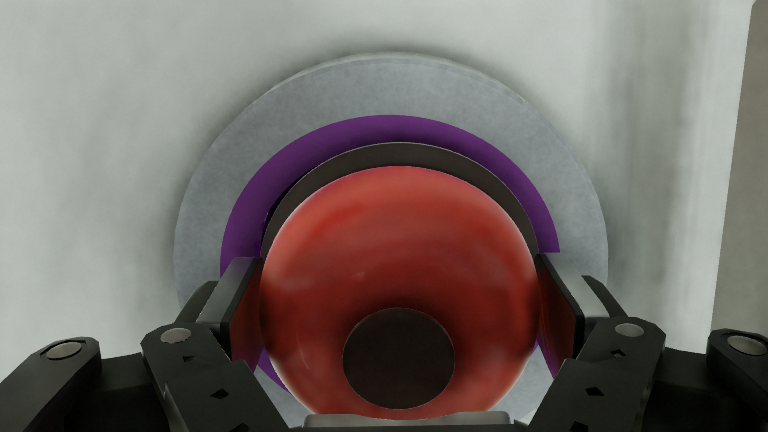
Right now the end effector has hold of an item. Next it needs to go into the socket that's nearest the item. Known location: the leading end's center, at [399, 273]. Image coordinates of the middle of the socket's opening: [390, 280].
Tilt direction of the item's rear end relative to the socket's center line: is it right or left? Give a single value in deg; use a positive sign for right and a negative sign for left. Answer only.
0
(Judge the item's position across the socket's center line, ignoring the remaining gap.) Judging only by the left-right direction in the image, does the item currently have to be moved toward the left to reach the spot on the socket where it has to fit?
Yes
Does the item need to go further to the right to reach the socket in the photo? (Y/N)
N
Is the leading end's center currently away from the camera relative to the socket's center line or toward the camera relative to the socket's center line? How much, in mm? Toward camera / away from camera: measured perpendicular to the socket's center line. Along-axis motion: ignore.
3.4 mm toward
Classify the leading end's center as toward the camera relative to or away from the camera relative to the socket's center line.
Toward
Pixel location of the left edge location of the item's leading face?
[261, 274]
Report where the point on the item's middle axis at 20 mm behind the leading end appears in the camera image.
[401, 307]
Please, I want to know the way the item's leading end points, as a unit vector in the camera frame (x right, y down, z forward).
[0.00, -0.32, 0.95]
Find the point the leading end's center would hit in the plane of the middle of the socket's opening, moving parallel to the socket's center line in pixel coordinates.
[399, 268]
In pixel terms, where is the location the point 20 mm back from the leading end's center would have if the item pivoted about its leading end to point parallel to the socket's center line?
[400, 307]
